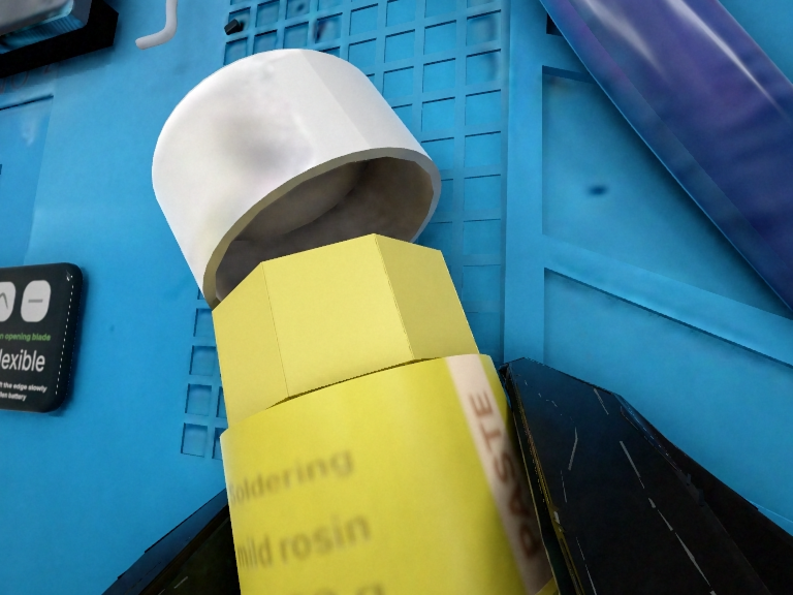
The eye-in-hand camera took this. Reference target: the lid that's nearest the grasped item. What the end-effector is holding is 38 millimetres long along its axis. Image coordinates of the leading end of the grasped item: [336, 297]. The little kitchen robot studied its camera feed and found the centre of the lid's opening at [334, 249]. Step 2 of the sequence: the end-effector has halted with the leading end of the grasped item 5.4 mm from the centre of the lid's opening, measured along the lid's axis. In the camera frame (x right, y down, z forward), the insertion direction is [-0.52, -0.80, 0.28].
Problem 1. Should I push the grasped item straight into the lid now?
No. Swing the grasped item's back end 15 degrees to the right and 2 degrees away from the viewer, pivoting on its leading end. Move the grasped item 3.2 mm to the right and 1.5 mm toward the viewer. Then guide it straight in.
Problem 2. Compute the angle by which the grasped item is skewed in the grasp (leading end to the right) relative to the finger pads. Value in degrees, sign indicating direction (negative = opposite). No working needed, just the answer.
1
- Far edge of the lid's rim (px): [354, 287]
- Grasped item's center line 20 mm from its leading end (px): [376, 449]
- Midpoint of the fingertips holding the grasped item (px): [394, 419]
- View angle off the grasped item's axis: 68 degrees
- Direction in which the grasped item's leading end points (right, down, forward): [-0.29, -0.90, 0.34]
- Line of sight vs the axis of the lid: 63 degrees
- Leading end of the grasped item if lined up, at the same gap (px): [354, 281]
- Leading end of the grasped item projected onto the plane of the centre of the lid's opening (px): [317, 266]
